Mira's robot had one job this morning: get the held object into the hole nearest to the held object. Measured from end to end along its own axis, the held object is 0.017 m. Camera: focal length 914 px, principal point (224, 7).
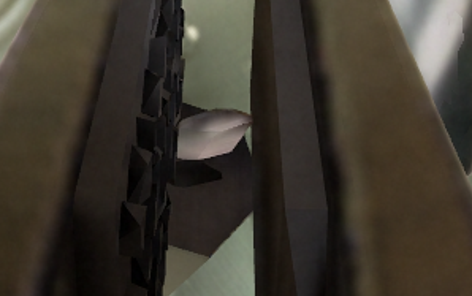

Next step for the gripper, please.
Tilt the held object's rear end 6° right and 8° up in the image, pivoting on its leading end. Move the held object 1 mm left and 2 mm down in the image. Then guide it straight in.
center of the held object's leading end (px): (196, 152)
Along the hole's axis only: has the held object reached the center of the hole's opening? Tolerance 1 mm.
yes
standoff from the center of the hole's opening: 1 mm
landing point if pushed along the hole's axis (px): (195, 154)
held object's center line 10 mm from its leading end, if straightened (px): (220, 119)
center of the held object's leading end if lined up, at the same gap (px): (186, 171)
